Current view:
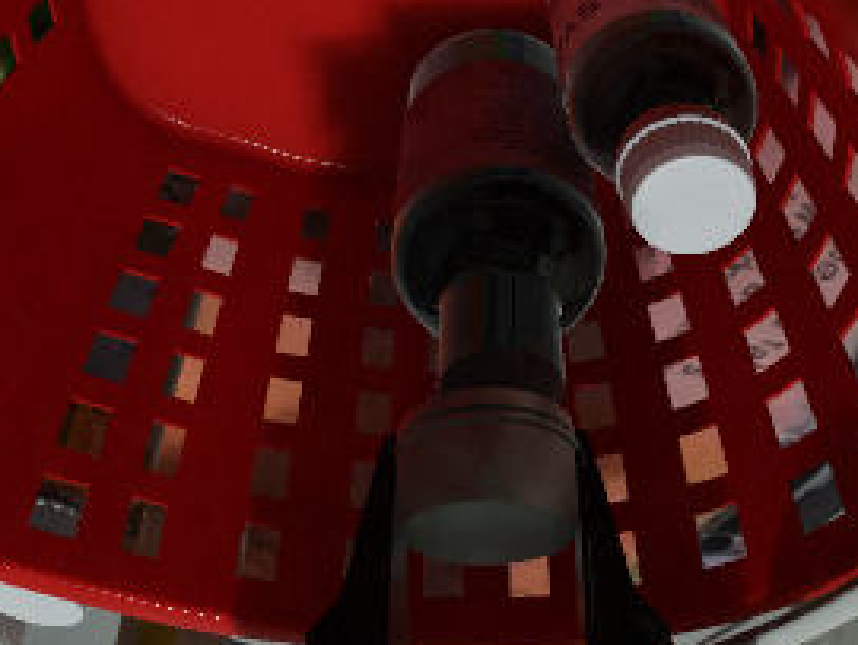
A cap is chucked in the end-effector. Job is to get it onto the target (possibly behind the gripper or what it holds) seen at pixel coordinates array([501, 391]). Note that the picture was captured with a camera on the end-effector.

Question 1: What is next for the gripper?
Tilt the cap's back end 8 deg nearer to the camera, pivoting on its leading end. Shift the cap 2.5 mm to the right and 1.5 mm nearer to the camera. Then push it straight on.
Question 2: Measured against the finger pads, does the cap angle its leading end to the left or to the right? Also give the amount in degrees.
0 deg
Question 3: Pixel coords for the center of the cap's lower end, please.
x=486, y=430
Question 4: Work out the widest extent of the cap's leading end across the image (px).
173
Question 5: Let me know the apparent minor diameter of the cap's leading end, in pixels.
83
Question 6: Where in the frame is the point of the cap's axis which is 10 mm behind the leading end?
x=487, y=485
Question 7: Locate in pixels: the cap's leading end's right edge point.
x=573, y=428
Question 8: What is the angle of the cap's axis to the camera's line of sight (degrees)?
61
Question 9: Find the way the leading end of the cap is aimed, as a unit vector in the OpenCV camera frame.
[0.01, -0.90, 0.43]
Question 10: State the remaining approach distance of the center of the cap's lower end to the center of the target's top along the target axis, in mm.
7.0 mm
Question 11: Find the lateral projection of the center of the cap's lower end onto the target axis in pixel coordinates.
x=501, y=424
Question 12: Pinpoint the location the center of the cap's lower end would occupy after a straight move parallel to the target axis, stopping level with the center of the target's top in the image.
x=486, y=397
